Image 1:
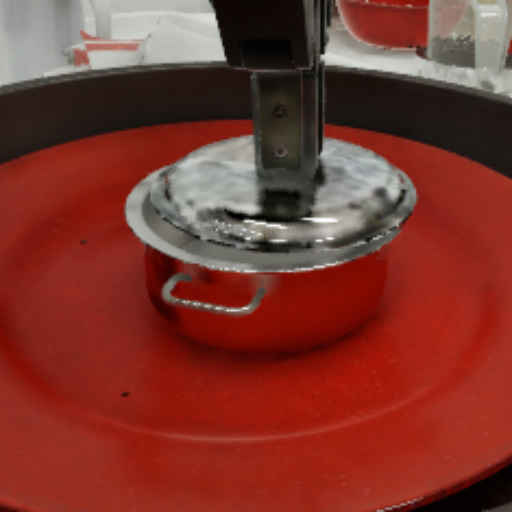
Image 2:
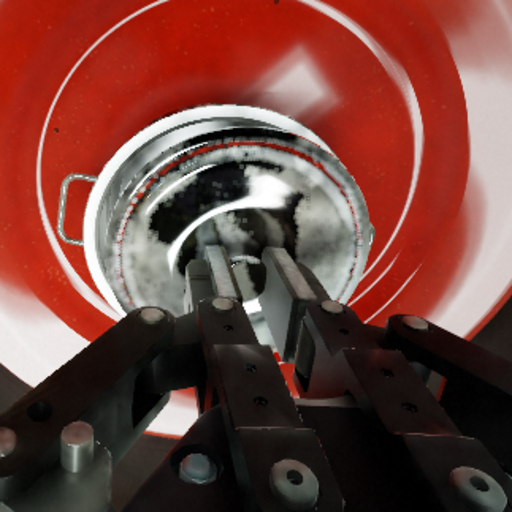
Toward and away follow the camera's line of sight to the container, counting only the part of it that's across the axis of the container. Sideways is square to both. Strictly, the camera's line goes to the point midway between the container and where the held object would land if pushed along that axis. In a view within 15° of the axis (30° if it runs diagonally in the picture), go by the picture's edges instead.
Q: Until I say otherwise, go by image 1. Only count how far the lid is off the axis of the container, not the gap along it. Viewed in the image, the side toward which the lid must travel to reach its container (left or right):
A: Left
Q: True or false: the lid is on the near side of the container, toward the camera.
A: False
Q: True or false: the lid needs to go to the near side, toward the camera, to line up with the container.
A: True
